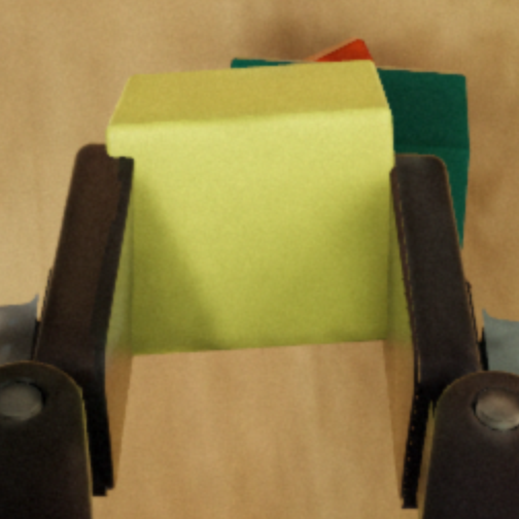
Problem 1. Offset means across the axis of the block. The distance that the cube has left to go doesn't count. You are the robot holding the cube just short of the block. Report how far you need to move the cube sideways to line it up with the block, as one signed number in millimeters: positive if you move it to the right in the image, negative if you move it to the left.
+13 mm

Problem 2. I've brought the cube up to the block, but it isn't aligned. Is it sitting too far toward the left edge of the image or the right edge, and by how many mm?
The left edge, 13 mm

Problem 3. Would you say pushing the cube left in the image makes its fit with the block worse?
Yes

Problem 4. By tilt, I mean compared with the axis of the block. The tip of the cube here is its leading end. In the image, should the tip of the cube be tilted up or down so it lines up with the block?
down

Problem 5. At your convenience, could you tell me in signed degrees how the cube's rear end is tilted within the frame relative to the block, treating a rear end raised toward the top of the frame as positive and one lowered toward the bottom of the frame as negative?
-2°

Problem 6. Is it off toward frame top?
Yes

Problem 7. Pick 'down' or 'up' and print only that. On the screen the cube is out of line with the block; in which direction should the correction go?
down

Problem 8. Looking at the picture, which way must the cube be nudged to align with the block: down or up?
Down

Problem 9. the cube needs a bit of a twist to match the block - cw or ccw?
cw

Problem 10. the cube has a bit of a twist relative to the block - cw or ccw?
ccw

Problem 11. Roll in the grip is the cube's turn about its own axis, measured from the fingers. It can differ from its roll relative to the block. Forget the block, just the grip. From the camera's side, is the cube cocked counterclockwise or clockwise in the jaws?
counterclockwise

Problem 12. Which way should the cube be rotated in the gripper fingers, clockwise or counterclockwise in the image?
Clockwise

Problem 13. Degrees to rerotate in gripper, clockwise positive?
+5°
